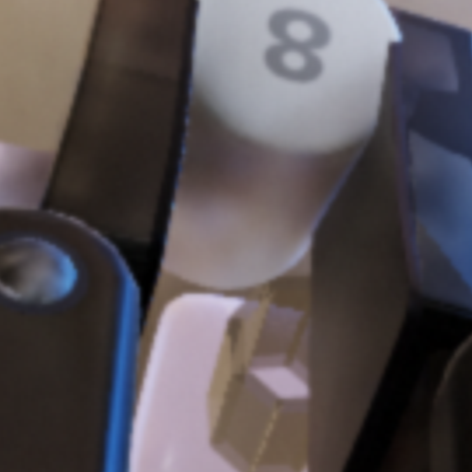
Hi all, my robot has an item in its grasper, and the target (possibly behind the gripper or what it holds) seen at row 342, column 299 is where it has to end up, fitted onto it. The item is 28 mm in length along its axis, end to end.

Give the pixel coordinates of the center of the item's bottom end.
(222, 192)
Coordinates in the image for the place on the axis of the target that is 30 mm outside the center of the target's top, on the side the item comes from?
(348, 217)
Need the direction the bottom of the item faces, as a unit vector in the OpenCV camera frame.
[-0.29, 0.52, 0.81]
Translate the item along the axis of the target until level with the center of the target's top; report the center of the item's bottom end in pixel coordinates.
(213, 237)
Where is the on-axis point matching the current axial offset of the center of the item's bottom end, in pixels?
(314, 303)
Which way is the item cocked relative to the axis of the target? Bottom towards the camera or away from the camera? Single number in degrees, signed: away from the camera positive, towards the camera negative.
-2.2
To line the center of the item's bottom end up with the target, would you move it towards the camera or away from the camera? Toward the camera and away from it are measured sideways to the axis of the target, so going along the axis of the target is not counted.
towards
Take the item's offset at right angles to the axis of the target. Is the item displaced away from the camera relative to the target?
Yes
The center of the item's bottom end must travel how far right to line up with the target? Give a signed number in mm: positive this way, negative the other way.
10.3
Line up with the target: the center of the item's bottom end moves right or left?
right
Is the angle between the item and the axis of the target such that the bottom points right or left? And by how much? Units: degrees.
6.2° left
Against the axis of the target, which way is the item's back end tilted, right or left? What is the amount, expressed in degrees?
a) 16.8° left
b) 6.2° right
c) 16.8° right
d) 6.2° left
b
